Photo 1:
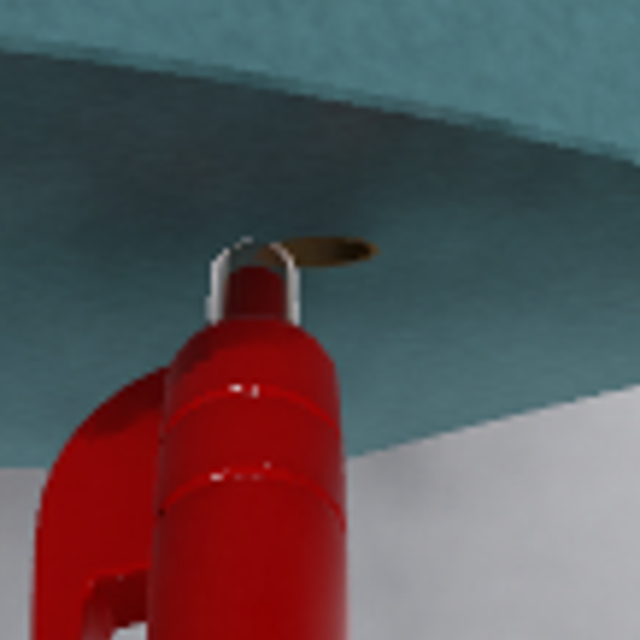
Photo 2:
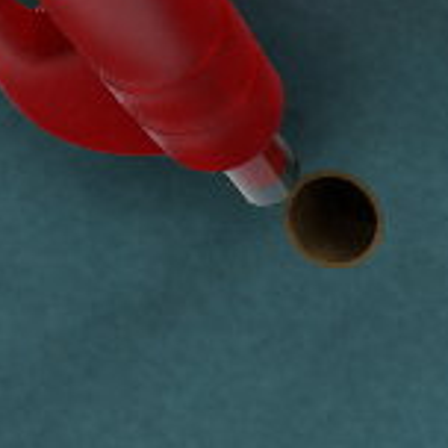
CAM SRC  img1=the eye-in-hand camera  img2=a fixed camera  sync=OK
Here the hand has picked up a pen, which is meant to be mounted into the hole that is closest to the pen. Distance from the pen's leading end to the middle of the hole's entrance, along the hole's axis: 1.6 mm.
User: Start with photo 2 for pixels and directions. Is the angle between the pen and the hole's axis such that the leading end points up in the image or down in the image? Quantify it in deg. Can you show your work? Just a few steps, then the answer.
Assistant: Leading end at [272, 180]
20 mm back along its center line: [189, 69]
If it were straight, that would be at [195, 263]
The difference has a component of 172.0 px up in the image
At about 13.2 px/mm, that's 172.0 / 13.2 = 13.0 mm
Its back end leans asin(13.0 / 20) = 41° that way, so its leading end points down in the image
So: Down, 41 deg
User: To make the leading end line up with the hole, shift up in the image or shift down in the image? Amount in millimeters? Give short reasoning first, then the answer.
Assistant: Leading end at [272, 180], hole at [333, 219]
Gap along the axis ≈ 1.6 mm
Pushed straight in, it lands at [278, 174]
Its miss has a component of 40.8 px up in the image
Scale that way ≈ 12.35 px/mm
Offset = 40.8 / 12.35 = 3.3 mm
So: Down, 3.3 mm
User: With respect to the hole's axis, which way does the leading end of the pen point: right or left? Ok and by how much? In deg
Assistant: Right, 5 deg
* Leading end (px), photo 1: [254, 264]
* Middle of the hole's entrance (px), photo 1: [316, 253]
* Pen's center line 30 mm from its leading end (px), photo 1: [251, 572]
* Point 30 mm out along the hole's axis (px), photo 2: [220, 351]
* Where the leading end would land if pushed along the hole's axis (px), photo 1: [252, 241]
